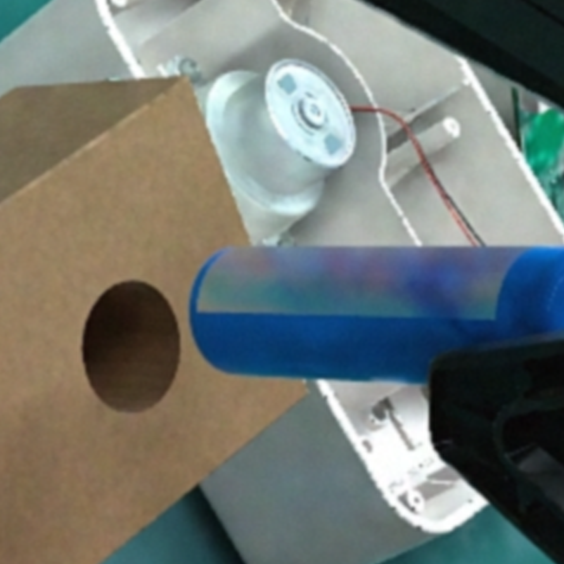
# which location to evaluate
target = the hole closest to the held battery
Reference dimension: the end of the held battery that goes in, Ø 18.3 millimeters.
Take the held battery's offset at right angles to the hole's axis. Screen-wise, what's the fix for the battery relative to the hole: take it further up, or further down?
Take it further down on the screen.
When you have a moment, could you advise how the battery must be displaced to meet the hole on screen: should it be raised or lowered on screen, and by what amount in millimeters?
Lowered, 5.7 mm
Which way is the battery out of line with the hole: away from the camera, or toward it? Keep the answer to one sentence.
It is out of line toward the camera.
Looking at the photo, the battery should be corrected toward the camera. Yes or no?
No
